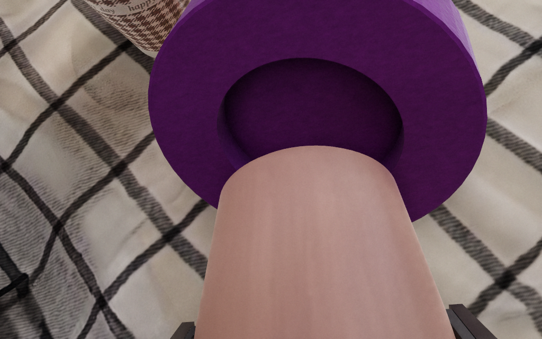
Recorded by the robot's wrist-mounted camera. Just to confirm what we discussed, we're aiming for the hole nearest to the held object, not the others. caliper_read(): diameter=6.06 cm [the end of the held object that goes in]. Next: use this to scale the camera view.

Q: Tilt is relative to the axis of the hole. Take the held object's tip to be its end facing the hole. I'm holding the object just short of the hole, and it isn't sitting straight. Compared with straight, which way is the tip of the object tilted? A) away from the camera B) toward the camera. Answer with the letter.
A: B

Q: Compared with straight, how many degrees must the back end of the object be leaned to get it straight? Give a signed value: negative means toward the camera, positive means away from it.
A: -6.2°

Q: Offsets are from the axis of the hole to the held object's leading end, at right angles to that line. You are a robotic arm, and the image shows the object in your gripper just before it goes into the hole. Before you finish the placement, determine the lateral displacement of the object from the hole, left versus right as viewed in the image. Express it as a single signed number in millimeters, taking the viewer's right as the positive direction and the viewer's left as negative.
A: +2.9 mm

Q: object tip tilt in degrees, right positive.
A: -10.9

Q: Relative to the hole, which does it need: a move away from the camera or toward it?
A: toward
